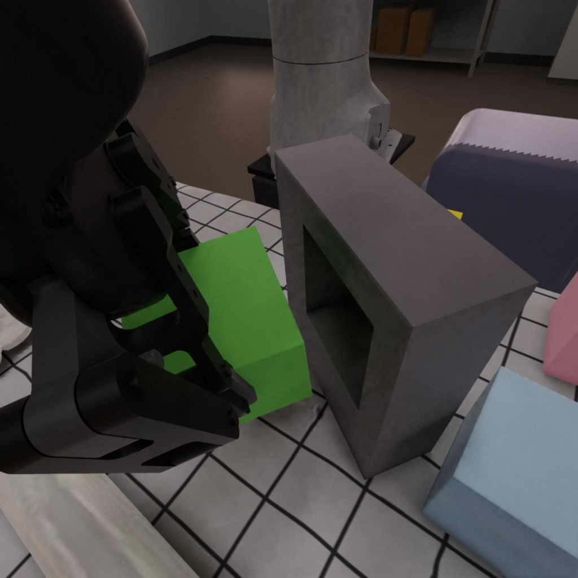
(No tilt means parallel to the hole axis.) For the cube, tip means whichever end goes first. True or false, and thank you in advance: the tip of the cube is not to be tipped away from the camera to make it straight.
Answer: False
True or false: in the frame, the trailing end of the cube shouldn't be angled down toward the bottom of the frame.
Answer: True
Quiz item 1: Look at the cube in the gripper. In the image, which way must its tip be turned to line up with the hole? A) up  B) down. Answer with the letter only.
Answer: B
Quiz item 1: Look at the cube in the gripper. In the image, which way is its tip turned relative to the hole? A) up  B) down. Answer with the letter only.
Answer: A
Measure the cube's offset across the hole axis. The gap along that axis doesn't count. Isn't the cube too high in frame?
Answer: Yes
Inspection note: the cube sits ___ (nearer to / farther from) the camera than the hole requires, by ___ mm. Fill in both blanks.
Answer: Farther from, 5 mm
